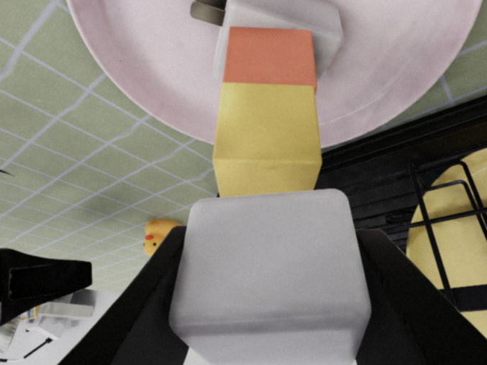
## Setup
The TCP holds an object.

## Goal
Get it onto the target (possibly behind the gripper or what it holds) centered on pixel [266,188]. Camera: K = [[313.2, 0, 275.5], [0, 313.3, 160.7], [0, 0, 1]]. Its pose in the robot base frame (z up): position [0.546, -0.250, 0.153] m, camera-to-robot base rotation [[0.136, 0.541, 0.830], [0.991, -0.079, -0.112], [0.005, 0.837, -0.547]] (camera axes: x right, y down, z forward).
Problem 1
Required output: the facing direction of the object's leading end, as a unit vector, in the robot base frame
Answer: [0.18, -0.04, -0.98]
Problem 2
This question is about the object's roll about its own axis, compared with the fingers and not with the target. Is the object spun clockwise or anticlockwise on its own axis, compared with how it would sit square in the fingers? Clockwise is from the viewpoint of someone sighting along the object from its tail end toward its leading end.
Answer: Anticlockwise
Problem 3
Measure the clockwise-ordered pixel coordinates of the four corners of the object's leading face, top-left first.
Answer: [191, 194], [344, 182], [337, 258], [225, 264]
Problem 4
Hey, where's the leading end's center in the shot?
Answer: [275, 230]
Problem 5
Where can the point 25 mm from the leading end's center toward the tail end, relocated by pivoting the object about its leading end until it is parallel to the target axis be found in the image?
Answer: [275, 347]
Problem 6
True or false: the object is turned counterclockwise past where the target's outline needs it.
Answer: True
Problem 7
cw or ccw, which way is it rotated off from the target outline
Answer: ccw
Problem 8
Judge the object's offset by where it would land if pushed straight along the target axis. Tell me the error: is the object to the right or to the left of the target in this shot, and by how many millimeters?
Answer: To the right, 3 millimeters
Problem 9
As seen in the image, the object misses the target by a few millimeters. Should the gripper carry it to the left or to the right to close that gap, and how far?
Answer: To the left, 3 mm
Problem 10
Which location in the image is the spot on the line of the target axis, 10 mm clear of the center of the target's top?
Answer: [265, 215]
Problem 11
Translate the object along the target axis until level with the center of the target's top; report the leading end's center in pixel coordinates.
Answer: [274, 152]
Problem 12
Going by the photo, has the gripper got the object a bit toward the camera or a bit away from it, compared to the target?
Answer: A bit toward the camera, 22 mm.
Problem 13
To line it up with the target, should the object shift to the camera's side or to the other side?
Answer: the other side
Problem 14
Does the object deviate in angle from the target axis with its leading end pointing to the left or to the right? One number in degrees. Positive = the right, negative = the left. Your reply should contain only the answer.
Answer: -1
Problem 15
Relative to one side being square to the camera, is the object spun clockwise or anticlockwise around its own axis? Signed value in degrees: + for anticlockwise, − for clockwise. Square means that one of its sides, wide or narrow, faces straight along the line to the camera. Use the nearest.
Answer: 5
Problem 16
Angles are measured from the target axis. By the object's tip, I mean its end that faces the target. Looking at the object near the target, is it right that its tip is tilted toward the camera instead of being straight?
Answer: No
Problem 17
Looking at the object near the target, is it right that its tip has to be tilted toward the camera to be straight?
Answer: Yes
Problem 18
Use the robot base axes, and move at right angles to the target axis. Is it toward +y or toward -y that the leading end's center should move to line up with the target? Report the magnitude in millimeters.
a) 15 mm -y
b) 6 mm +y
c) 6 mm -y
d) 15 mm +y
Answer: c
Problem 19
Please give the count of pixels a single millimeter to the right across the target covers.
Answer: 2.9
